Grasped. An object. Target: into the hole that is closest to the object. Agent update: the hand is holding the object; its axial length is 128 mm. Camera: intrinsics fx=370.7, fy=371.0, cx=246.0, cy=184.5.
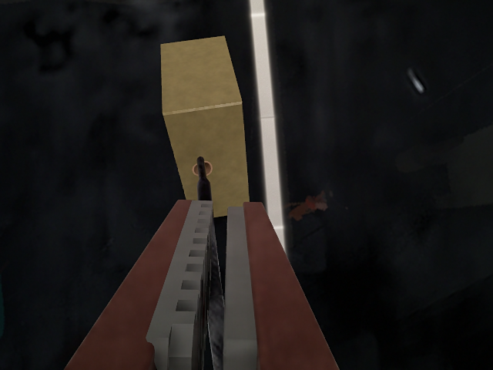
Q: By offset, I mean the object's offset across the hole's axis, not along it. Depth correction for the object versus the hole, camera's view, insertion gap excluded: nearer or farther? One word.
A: farther
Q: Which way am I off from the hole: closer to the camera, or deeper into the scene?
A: Closer to the camera.
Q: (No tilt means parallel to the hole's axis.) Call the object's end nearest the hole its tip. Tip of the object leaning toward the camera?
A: No
